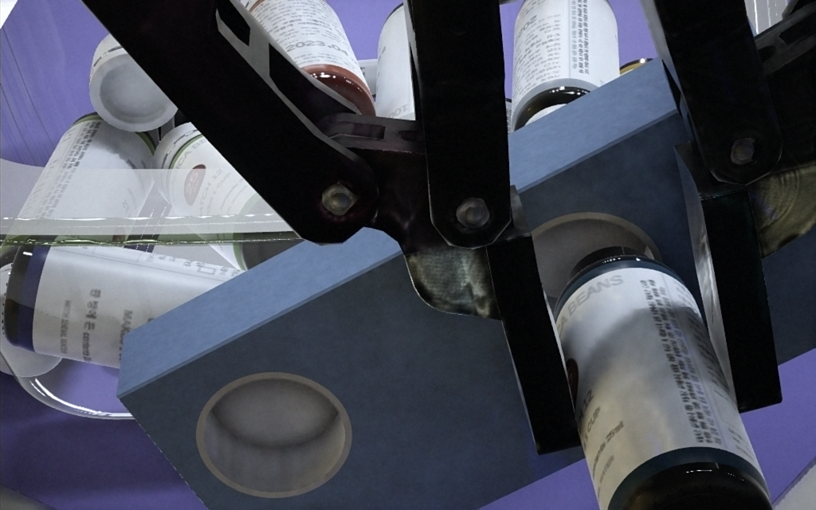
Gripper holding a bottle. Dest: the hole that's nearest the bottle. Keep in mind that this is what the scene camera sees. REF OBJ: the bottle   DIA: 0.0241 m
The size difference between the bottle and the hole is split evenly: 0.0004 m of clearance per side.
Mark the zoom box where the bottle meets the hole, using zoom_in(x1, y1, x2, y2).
zoom_in(376, 70, 816, 510)
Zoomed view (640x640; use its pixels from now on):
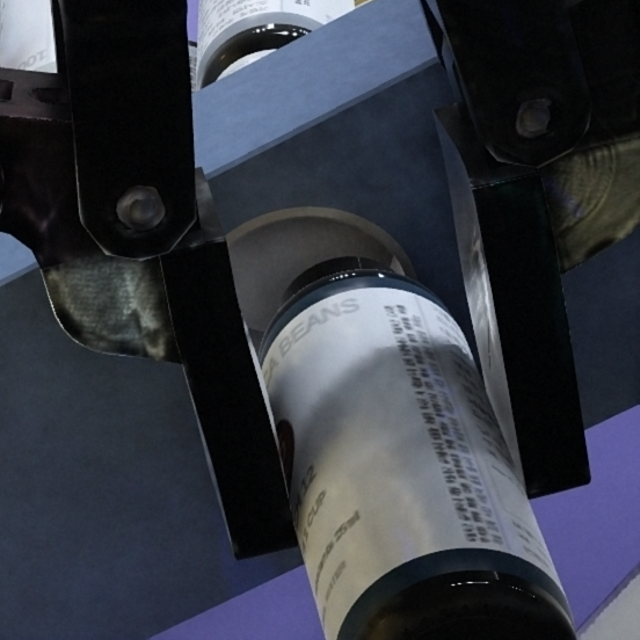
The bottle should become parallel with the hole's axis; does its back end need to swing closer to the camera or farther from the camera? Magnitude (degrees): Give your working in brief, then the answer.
Leading end at (344, 316)
50 mm back along its center line: (427, 568)
If it were straight, that would be at (397, 579)
The difference has a component of 4.8 px closer to the camera
At about 7.72 px/mm, that's 4.8 / 7.72 = 0.6 mm
Its back end leans asin(0.6 / 50) = 1° that way, so its leading end points farther from the camera
Final answer: farther, 1 deg
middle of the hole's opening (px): (302, 307)
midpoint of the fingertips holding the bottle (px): (396, 482)
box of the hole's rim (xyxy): [195, 216, 409, 396]
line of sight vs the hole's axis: 33 deg
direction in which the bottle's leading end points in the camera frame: [-0.09, -0.50, 0.86]
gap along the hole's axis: 2.8 mm
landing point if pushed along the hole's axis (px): (341, 303)
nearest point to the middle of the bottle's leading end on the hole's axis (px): (305, 320)
